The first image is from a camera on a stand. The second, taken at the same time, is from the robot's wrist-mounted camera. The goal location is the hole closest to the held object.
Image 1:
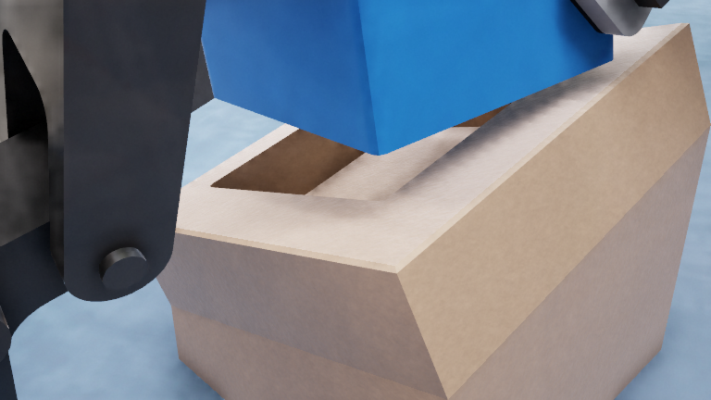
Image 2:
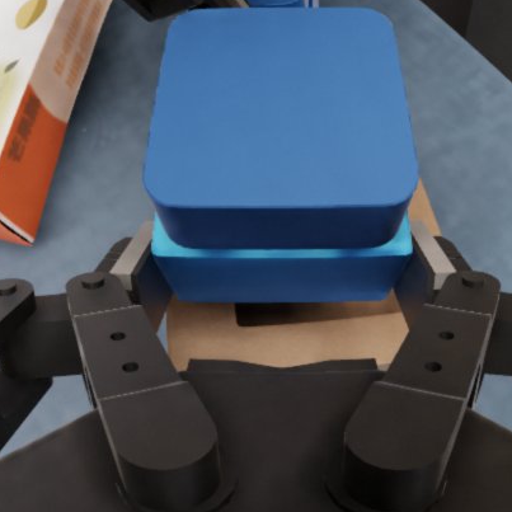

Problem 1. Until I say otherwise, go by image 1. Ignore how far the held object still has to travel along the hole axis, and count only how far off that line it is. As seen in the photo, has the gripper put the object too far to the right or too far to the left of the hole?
It has put it too far to the right.

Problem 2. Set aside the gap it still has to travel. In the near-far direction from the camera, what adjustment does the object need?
Move it farther from the camera.

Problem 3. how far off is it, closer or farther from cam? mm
closer, 13.4 mm

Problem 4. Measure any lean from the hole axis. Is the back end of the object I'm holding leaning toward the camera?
Yes.

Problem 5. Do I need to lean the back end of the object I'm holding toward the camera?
No.

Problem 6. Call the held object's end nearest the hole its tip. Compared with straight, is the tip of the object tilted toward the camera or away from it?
The tip is tilted 2.8° away from the camera.

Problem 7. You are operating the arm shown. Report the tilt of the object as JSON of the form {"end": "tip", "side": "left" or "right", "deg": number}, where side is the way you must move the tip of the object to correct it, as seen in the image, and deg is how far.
{"end": "tip", "side": "right", "deg": 12.6}

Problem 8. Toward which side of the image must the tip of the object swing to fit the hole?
Right
